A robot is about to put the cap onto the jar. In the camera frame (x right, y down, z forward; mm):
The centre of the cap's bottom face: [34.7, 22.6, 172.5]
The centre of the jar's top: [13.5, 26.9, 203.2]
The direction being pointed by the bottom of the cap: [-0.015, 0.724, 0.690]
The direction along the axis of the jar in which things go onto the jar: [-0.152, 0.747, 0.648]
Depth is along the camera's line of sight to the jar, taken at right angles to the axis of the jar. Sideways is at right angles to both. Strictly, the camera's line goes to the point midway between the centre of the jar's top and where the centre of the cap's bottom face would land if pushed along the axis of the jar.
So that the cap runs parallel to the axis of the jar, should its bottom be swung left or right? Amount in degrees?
Left, 7°
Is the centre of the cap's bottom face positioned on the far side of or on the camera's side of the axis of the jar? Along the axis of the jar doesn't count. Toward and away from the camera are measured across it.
Camera's side
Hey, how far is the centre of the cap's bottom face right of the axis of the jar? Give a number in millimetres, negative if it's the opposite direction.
+23
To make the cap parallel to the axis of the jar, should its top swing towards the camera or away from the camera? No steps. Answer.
Away
